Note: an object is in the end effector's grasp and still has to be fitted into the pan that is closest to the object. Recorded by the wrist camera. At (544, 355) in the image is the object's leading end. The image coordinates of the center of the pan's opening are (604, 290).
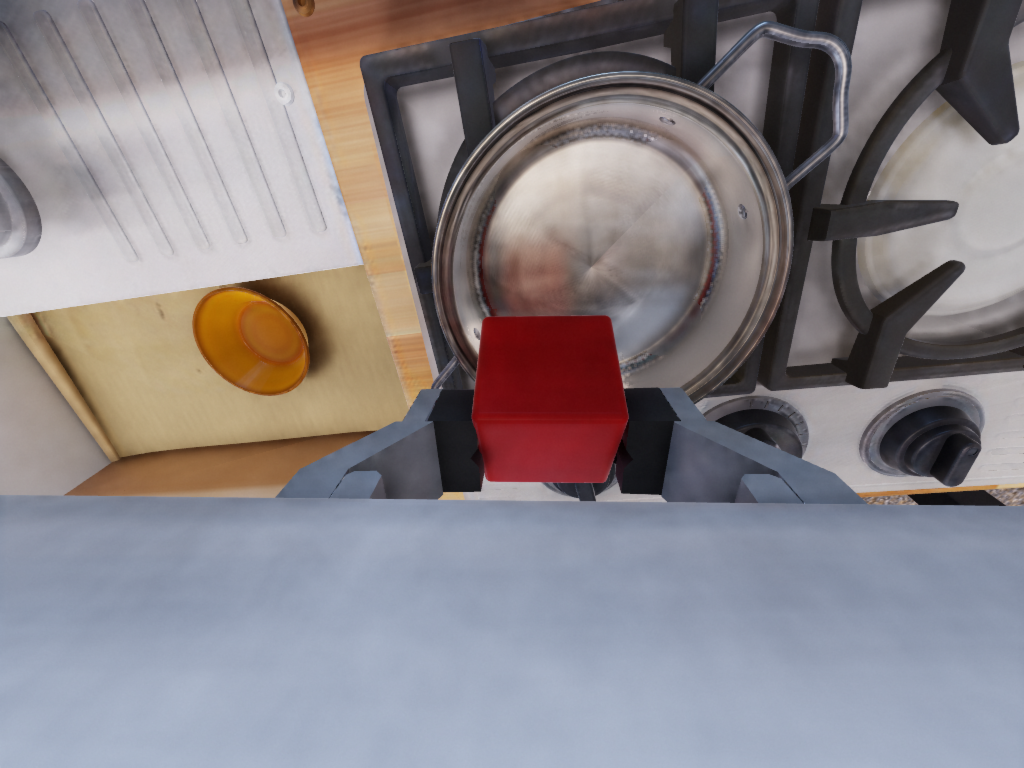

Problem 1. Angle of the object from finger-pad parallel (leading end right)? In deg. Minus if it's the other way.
0.0
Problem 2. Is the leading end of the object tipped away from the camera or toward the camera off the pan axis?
toward
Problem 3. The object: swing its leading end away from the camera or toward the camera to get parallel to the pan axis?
away
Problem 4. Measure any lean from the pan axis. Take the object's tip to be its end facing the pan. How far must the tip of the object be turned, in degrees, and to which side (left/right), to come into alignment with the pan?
6.2 degrees, left
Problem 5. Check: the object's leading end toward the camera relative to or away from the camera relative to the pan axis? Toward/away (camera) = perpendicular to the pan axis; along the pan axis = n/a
away
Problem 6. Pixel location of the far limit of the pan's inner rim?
(633, 424)
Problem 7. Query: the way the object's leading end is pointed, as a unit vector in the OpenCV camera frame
[0.03, -0.79, 0.61]
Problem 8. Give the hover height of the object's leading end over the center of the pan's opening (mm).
18.1 mm
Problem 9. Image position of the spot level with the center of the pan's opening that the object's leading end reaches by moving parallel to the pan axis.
(543, 331)
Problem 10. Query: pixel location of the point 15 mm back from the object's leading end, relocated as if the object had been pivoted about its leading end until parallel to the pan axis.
(545, 383)
